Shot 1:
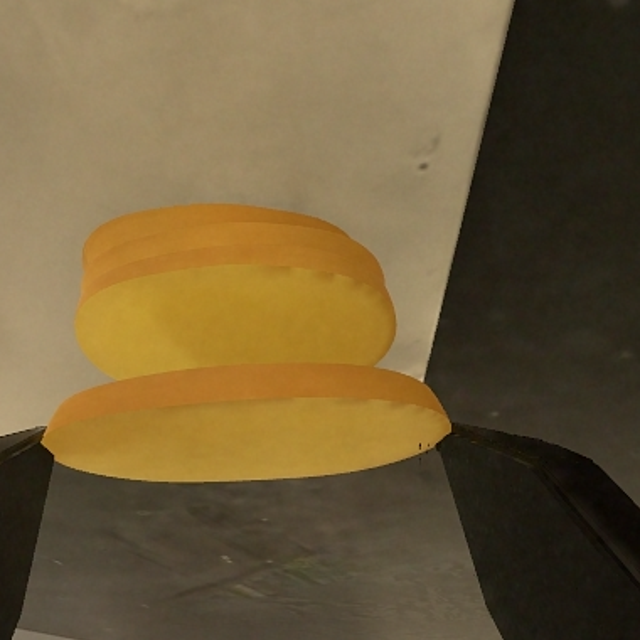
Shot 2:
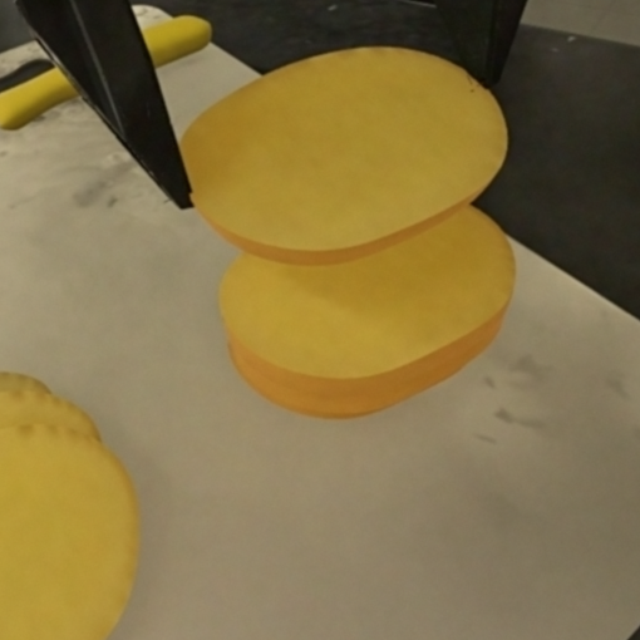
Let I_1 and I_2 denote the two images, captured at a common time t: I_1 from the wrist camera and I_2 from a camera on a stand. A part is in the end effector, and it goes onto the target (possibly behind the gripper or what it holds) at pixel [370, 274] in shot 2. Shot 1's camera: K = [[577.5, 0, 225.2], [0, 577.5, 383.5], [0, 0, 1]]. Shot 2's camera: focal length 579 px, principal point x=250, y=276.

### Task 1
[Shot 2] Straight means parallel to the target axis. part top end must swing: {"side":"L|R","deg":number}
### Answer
{"side":"L","deg":6}
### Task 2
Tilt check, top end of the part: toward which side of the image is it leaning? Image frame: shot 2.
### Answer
Right
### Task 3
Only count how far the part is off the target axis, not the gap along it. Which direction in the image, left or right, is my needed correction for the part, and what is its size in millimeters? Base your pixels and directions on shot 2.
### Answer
Right, 7.5 mm
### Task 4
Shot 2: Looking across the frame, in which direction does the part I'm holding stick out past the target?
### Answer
To the left.
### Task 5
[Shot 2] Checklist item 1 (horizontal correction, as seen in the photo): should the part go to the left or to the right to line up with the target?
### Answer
Right
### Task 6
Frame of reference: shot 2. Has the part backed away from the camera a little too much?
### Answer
Yes
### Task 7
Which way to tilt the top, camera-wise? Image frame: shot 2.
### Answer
Away from the camera.
